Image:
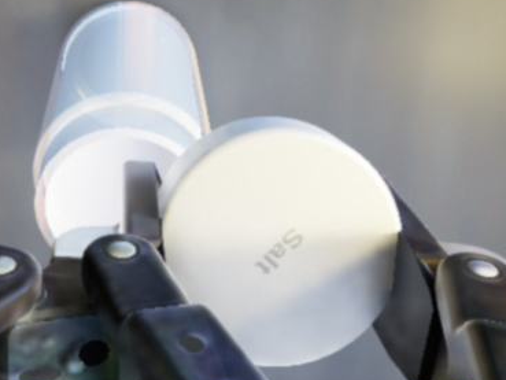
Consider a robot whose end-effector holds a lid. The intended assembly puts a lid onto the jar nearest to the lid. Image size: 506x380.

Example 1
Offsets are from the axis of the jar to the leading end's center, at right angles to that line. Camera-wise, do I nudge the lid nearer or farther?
farther
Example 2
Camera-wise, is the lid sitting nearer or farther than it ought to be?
nearer
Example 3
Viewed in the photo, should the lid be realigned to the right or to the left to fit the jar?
Left
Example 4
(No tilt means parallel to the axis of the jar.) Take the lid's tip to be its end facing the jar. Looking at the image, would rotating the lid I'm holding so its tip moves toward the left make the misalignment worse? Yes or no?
Yes
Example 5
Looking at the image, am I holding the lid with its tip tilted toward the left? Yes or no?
Yes
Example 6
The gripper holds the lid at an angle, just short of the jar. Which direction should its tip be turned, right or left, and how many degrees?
Right, 4 degrees
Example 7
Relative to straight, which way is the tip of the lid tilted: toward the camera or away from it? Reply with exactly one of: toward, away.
away
